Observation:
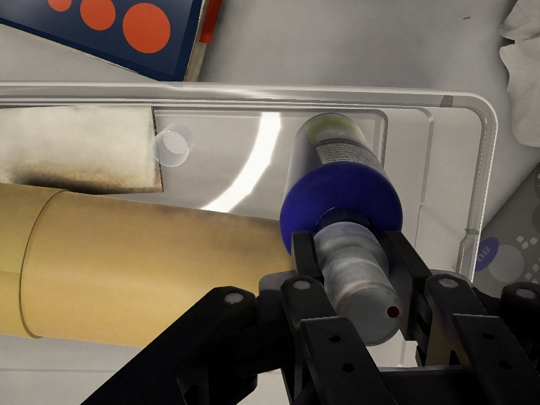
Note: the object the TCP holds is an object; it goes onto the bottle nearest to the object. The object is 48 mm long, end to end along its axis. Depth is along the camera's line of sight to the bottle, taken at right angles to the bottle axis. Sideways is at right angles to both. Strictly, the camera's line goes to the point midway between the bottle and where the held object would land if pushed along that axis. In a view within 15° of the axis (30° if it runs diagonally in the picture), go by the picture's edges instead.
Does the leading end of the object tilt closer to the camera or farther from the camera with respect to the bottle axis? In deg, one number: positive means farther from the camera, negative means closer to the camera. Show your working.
Leading end at x=343, y=258
30 mm back along its center line: x=361, y=289
If it were straight, that would be at x=358, y=300
The difference has a component of 8.7 px closer to the camera
At about 2.84 px/mm, that's 8.7 / 2.84 = 3.1 mm
Its rear end leans asin(3.1 / 30) = 6° that way, so its leading end points farther from the camera
Answer: 6
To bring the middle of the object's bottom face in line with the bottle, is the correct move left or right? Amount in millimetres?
3.3 mm right
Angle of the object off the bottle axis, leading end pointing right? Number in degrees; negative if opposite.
-4
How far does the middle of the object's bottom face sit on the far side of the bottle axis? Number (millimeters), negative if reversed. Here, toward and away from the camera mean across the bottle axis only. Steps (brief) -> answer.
Leading end at x=343, y=258, bottle at x=348, y=246
Gap along the axis ≈ 2.2 mm
Pushed straight on, it lands at x=342, y=255
Its miss has a component of 6.5 px farther from the camera
Scale that way ≈ 2.43 px/mm
Offset = 6.5 / 2.43 = 2.7 mm
Answer: 2.7
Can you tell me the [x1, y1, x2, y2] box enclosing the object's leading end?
[305, 221, 380, 293]
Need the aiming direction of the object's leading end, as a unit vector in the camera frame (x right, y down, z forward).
[-0.03, -0.21, 0.98]
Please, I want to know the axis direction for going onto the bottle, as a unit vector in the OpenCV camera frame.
[0.00, -0.33, 0.95]
